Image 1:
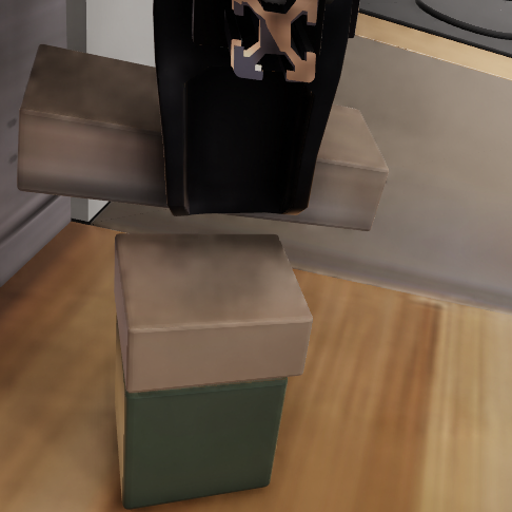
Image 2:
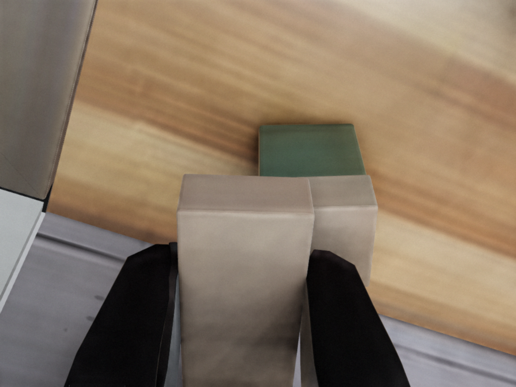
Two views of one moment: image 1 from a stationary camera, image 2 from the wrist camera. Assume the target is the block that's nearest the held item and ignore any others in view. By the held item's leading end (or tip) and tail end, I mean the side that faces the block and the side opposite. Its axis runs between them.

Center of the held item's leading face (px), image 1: [209, 177]
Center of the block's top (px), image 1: [213, 274]
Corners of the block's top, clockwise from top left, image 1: [113, 230], [279, 232], [316, 319], [126, 330]
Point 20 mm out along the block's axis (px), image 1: [222, 178]
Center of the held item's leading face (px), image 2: [241, 273]
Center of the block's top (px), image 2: [319, 251]
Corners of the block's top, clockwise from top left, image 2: [261, 209], [380, 206], [370, 288], [265, 291]
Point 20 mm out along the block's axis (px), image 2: [326, 309]
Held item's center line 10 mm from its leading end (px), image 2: [241, 302]
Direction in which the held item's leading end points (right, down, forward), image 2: [-0.02, -0.56, 0.83]
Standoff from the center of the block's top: 9.1 mm
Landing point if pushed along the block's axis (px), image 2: [242, 248]
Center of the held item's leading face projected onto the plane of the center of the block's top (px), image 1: [206, 217]

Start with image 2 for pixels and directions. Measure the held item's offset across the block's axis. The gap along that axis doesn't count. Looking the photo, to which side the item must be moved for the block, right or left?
Right

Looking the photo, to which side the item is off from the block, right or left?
Left

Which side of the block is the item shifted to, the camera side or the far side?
The camera side, 2.1 mm.

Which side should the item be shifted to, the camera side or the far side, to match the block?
The far side, 2.1 mm.

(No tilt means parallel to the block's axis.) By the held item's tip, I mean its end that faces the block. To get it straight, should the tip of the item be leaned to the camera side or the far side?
Lean it 4° to the camera side.

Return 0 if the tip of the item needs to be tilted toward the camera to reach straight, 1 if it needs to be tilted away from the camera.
0

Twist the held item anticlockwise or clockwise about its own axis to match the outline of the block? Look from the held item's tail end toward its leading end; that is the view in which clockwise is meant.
Anticlockwise

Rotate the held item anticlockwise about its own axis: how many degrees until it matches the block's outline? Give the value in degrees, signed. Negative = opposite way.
5

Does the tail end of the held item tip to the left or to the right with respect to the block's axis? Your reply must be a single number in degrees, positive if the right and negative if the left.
1
